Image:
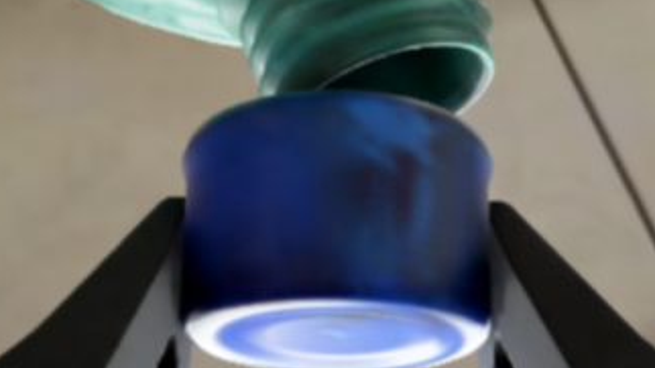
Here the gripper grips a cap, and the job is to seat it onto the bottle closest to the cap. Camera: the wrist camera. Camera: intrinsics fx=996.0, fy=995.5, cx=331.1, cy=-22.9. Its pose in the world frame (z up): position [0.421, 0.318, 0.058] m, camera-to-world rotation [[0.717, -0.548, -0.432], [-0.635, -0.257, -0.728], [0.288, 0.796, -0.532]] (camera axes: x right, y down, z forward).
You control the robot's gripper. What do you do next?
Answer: Swing the cap's rear end 17° right and 3° away from the camera, pivoting on its leading end. Move the cap 8.3 mm right and 5.5 mm away from the camera. Then push it straight on.
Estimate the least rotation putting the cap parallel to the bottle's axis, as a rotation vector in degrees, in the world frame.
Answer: [12, 13, 0]
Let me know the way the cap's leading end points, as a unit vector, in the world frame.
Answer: [0.23, -0.20, -0.95]
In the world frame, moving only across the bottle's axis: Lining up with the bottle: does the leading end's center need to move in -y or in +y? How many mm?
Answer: -y, 9.1 mm
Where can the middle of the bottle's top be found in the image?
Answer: [392, 102]
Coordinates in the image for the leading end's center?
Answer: [337, 158]
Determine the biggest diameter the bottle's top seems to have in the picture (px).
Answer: 223 px
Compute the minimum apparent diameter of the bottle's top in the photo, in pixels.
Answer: 93 px
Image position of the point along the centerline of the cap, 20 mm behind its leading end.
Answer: [335, 339]
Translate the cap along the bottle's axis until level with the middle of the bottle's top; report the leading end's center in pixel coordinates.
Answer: [320, 106]
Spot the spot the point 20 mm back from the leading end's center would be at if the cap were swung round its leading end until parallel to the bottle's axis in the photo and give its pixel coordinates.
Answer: [393, 331]
